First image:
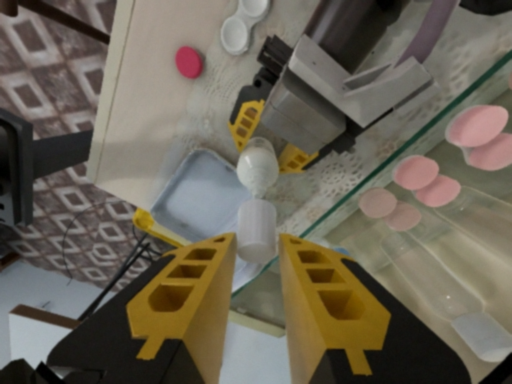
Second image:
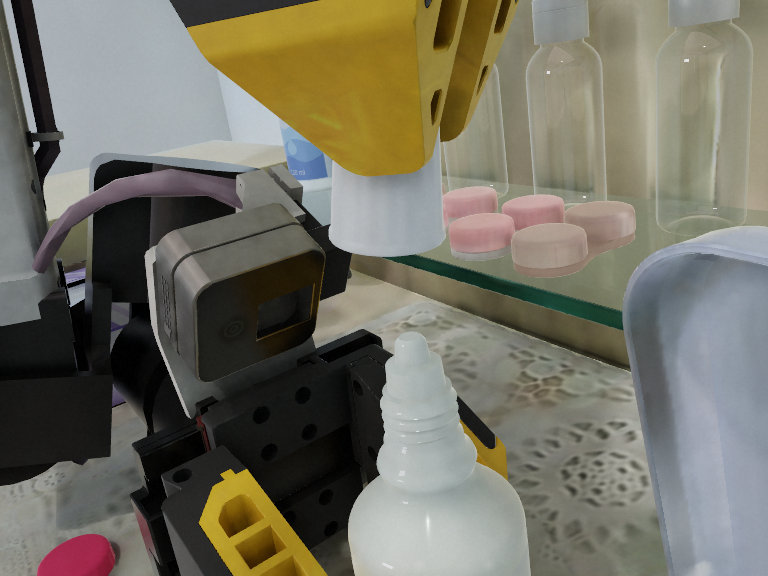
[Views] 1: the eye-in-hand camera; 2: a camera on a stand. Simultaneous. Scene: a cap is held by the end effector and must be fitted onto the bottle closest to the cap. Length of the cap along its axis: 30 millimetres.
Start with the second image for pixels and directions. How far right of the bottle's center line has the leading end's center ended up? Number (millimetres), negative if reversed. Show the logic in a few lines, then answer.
Leading end at [387, 236], bottle at [409, 336]
Gap along the axis ≈ 23.3 mm
Pushed straight on, it lands at [402, 335]
Its miss has a component of 6.3 px left
Scale that way ≈ 4.46 px/mm
Offset = 6.3 / 4.46 = 1.4 mm
Final answer: -1.4
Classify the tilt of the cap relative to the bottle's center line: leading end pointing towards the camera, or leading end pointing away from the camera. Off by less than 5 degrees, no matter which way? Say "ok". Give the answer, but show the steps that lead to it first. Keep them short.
Leading end at [387, 236]
10 mm back along its center line: [386, 190]
If it were straight, that would be at [379, 190]
The difference has a component of 0.6 px towards the camera
At about 1.0 px/mm, that's 0.6 / 1.0 = 0.6 mm
Its tail end leans asin(0.6 / 10) = 3° that way, so its leading end points away from the camera
Final answer: ok
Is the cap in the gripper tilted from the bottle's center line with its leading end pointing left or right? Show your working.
Leading end at [387, 236]
10 mm back along its center line: [386, 190]
If it were straight, that would be at [379, 190]
The difference has a component of 6.9 px right
At about 4.83 px/mm, that's 6.9 / 4.83 = 1.4 mm
Its tail end leans asin(1.4 / 10) = 8° that way, so its leading end points left
Final answer: left
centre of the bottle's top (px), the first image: [257, 196]
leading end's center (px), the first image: [257, 212]
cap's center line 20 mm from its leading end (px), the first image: [256, 238]
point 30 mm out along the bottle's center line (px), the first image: [256, 221]
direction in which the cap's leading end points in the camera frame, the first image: [0.02, -0.62, 0.78]
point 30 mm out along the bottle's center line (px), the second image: [389, 206]
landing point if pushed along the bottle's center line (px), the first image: [257, 194]
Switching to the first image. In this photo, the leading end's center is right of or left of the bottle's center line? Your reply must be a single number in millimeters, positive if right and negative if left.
+0.2
